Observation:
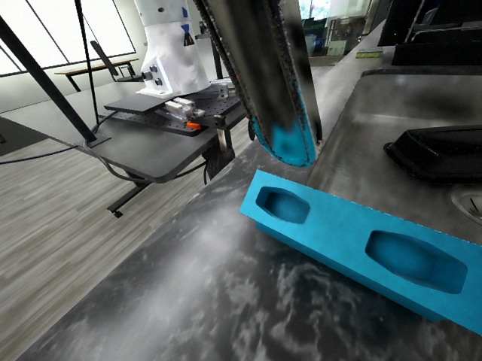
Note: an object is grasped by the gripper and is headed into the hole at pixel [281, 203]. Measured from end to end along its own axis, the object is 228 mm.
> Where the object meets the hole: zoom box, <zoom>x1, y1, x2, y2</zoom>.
<zoom>140, 10, 410, 280</zoom>
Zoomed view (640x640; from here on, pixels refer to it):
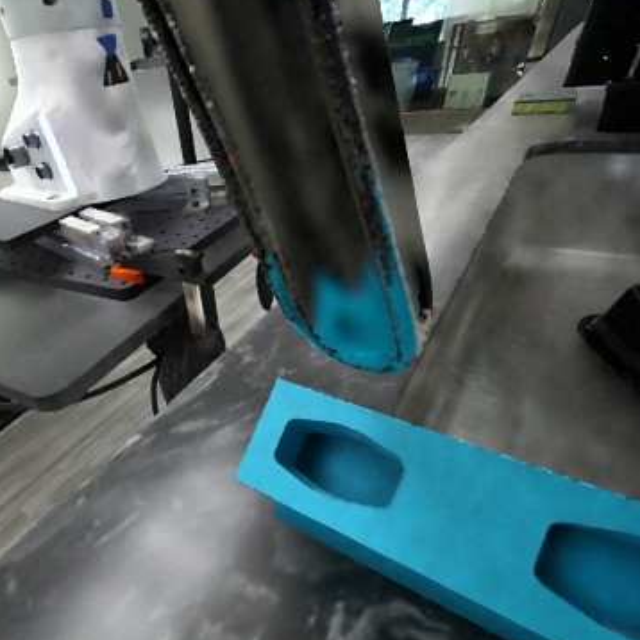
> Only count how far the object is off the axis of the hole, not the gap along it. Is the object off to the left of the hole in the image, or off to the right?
It's off to the right.
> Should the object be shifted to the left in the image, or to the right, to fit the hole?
It should be shifted to the left.
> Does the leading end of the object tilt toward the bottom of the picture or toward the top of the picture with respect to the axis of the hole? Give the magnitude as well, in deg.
up, 3 degrees
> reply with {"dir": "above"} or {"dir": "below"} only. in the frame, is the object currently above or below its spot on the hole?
{"dir": "above"}
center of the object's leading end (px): [366, 353]
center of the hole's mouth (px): [334, 460]
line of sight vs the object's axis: 19 degrees
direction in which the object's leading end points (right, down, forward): [0.40, 0.19, 0.90]
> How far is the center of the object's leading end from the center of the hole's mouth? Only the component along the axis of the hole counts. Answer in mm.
Can't tell exactly from nearly end-on: probably 4 to 15 mm. A side view would settle it.
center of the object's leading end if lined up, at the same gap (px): [322, 452]
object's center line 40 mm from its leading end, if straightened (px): [321, 202]
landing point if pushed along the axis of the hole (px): [372, 374]
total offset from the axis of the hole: 20.3 mm
